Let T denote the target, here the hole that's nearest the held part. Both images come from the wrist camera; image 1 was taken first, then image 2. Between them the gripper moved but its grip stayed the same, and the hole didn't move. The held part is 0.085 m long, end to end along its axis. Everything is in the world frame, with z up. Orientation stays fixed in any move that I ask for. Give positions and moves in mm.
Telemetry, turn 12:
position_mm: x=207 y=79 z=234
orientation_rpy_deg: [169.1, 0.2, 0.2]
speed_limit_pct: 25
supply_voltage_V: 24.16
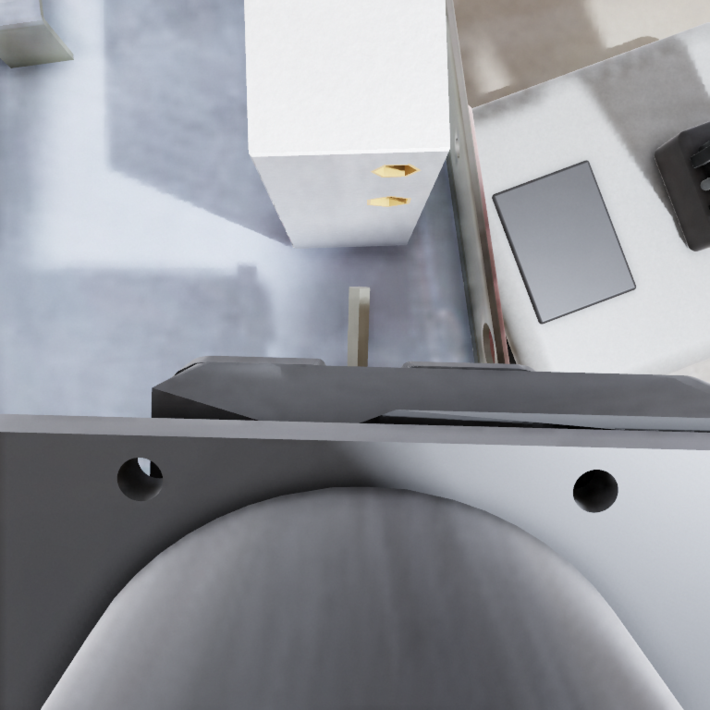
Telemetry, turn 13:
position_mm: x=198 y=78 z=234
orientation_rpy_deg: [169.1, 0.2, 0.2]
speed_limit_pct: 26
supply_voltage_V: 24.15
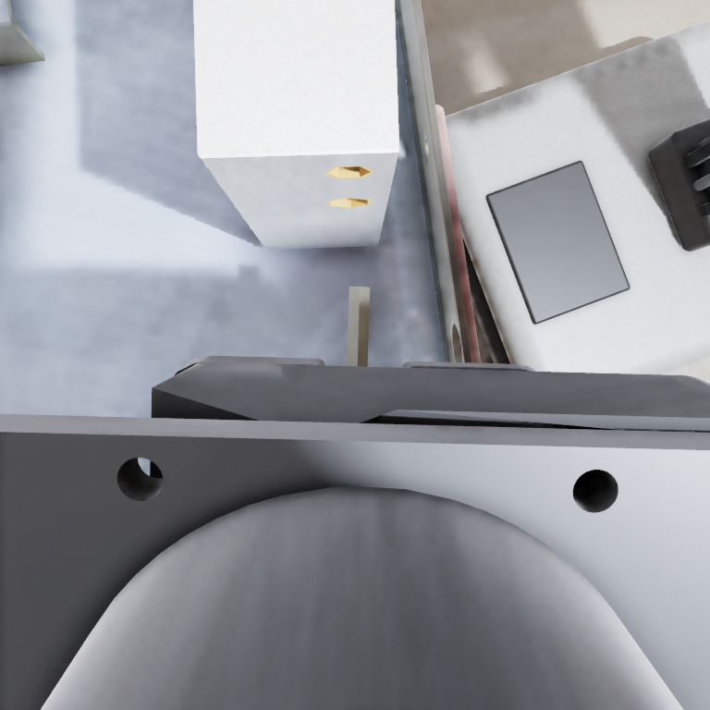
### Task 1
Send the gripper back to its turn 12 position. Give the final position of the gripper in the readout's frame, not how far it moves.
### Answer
x=207 y=79 z=234
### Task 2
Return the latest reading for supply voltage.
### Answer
24.15 V
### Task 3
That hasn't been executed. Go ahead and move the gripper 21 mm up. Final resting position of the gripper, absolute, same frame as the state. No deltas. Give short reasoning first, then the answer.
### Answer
Now at x=198 y=78 z=234
Move by x=0 y=0 z=21
x: 198 + 0 = 198
y: 78 + 0 = 78
z: 234 + 21 = 255
=> x=198 y=78 z=255
